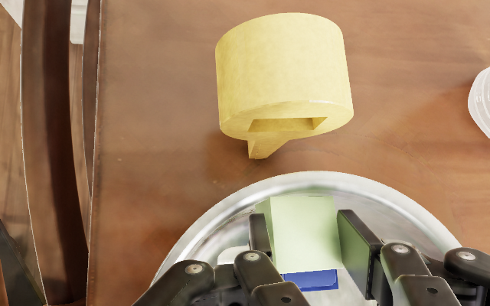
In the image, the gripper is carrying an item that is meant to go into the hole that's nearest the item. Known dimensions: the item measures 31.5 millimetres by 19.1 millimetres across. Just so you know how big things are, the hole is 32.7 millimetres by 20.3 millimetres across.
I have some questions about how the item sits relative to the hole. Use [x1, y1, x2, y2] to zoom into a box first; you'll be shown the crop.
[200, 60, 420, 280]
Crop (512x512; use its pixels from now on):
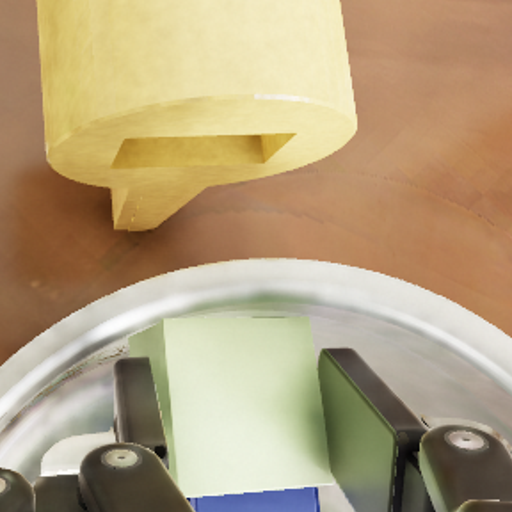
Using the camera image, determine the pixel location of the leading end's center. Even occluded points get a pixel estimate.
(216, 326)
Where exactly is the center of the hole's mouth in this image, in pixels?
(199, 151)
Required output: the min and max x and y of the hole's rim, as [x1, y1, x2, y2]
[109, 132, 298, 169]
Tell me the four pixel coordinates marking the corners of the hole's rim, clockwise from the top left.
(124, 138), (298, 132), (264, 163), (109, 169)
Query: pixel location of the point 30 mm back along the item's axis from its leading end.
(234, 482)
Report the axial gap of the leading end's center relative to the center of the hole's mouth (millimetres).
33 mm
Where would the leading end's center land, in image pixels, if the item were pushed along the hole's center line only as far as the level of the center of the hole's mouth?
(200, 168)
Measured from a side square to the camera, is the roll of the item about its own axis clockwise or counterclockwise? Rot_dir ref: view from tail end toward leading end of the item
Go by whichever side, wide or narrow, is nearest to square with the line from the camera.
Clockwise
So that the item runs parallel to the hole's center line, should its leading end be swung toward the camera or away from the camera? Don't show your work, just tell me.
Toward
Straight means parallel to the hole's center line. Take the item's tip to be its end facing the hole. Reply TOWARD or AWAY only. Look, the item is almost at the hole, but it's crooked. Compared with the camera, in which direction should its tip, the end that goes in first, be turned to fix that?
TOWARD
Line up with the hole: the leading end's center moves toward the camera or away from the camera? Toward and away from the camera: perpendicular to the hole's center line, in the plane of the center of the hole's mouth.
Toward
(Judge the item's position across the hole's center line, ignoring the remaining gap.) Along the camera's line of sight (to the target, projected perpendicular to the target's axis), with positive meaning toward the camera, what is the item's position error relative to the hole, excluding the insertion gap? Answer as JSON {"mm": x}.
{"mm": -13}
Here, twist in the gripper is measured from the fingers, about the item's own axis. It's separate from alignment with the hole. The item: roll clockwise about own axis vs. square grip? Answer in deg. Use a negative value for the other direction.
+16
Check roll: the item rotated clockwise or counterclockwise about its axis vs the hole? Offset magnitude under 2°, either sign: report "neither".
Clockwise
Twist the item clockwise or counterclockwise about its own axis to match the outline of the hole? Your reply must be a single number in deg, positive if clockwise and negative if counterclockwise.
-11
